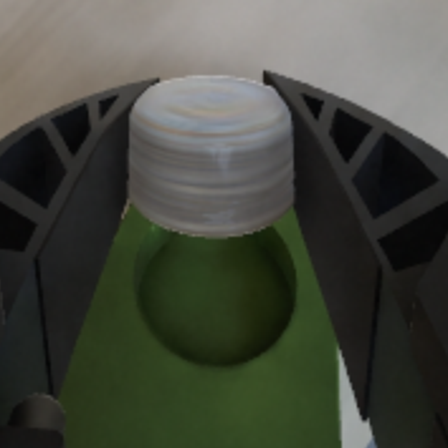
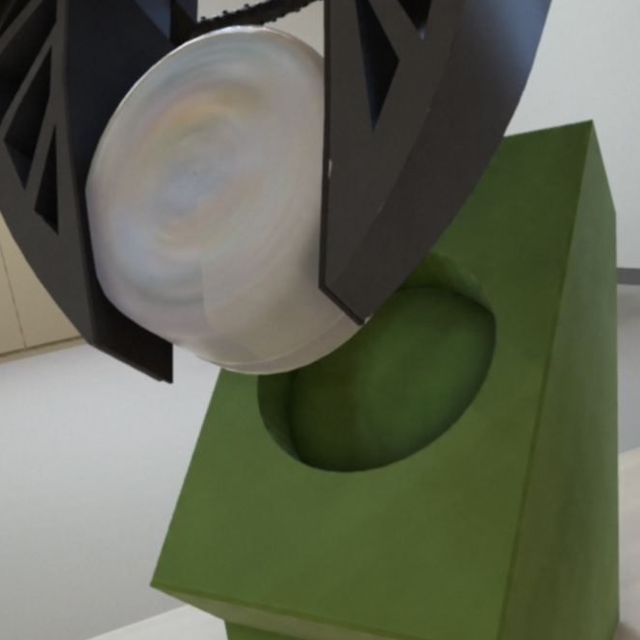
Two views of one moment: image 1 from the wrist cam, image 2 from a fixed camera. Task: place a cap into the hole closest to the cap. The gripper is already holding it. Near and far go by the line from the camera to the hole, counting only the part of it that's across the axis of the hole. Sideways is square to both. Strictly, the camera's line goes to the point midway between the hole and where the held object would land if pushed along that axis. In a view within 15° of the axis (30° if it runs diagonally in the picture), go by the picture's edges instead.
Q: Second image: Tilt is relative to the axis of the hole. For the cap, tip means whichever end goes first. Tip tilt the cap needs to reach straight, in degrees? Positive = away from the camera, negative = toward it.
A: -15°

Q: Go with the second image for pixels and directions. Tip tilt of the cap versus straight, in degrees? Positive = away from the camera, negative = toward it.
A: +15°

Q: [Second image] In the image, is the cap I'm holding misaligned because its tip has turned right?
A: Yes

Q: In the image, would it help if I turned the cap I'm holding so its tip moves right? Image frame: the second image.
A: No

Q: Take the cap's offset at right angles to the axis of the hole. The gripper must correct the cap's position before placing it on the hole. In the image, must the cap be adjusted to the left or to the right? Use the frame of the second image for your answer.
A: To the left

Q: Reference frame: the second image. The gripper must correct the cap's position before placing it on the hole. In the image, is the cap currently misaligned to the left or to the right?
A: To the right

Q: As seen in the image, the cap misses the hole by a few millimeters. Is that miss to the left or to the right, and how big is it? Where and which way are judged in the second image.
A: To the right, 0.7 mm
